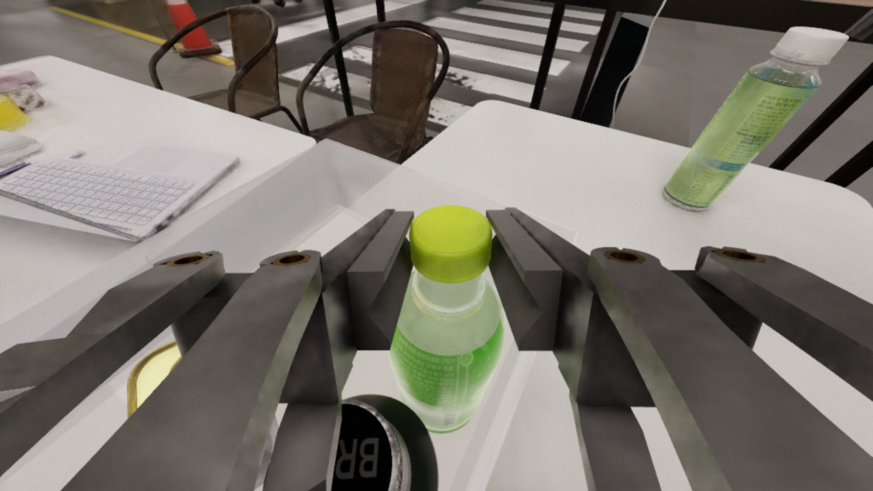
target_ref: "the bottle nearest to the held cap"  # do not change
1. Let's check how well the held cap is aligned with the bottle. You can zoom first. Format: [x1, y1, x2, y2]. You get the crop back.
[380, 210, 510, 340]
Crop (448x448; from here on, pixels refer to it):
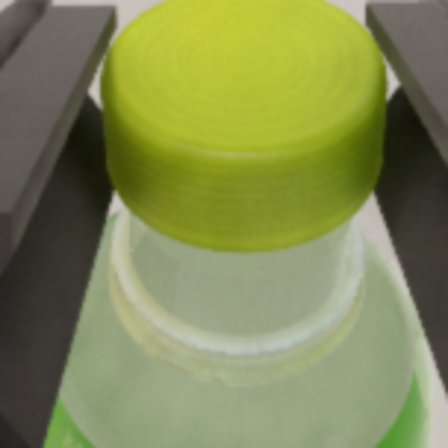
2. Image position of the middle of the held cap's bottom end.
(243, 149)
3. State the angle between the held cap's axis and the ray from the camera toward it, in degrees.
46.4°
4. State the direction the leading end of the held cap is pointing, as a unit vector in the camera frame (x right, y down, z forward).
[0.04, 0.74, 0.67]
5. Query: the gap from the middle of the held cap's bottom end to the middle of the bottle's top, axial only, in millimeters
2.8 mm
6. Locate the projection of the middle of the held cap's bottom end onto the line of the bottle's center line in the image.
(244, 167)
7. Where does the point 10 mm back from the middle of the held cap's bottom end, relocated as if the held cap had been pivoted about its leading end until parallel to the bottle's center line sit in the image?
(248, 87)
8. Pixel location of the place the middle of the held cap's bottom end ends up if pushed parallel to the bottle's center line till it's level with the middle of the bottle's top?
(242, 165)
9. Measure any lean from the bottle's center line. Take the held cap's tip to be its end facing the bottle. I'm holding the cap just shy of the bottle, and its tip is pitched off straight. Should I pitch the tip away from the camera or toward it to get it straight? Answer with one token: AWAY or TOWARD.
AWAY
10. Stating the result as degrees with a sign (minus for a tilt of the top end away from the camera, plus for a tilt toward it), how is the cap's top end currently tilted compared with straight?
-5.6°
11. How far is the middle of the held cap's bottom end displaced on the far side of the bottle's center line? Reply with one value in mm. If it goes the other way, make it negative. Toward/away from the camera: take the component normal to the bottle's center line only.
2.7
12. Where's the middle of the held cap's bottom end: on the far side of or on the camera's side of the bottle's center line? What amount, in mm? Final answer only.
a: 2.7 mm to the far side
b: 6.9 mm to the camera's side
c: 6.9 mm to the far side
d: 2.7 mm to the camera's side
a
